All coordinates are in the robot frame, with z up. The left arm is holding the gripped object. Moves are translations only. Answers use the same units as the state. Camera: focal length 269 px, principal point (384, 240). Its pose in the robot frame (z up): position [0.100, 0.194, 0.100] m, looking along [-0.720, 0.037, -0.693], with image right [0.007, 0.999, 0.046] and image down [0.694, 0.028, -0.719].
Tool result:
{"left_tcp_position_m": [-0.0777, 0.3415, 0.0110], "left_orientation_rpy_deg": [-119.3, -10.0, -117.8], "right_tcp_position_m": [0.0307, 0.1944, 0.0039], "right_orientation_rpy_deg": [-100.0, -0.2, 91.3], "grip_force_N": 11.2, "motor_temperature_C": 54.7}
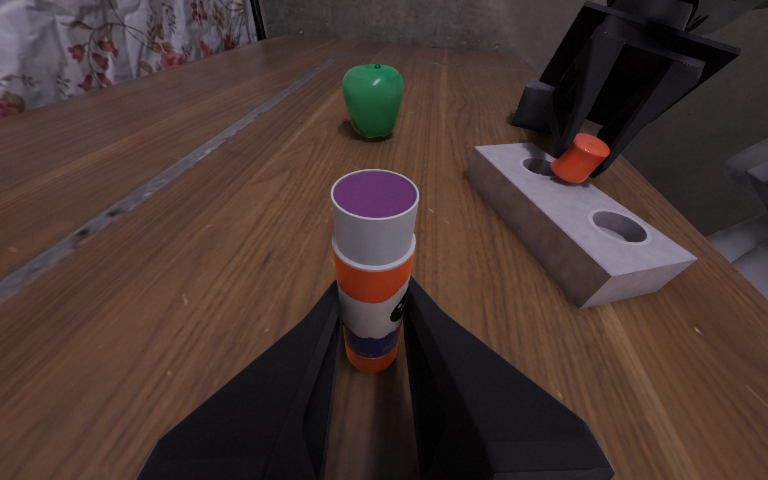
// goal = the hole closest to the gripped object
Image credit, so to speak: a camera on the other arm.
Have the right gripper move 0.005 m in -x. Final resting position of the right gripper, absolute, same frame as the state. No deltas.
[0.0257, 0.1944, 0.0039]

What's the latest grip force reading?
11.2 N
